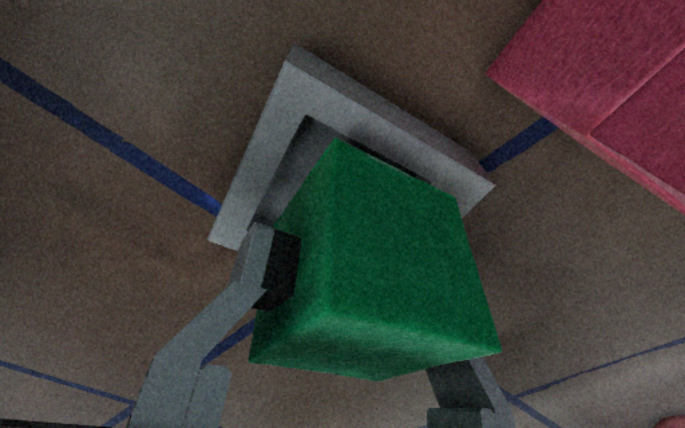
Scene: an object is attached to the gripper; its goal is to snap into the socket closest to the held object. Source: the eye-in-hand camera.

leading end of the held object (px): [356, 214]
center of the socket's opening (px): [333, 207]
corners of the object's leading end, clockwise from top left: [335, 136], [457, 198], [370, 263], [270, 227]
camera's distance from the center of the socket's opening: 12.3 cm
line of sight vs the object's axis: 51 degrees
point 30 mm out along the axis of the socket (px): [333, 264]
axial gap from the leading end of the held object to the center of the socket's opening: 8.0 mm
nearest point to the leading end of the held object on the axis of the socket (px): [333, 220]
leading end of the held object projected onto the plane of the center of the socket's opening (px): [355, 201]
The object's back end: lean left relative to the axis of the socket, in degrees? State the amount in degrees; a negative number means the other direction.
4
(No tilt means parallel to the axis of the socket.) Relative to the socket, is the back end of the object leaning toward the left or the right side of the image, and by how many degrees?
Toward the left side, 4 degrees
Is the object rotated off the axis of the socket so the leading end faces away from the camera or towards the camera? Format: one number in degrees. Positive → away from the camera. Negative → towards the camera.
-13
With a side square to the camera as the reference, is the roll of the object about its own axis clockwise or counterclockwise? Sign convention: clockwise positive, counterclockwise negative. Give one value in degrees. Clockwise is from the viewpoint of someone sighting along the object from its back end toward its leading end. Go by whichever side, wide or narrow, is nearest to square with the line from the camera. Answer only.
32
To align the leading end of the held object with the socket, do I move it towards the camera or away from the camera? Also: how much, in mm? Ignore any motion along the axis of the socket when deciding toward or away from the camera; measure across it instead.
2.6 mm away
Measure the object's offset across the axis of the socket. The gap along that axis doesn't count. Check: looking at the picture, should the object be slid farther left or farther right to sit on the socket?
Farther left
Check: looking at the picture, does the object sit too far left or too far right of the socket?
Too far right
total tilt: 14 degrees
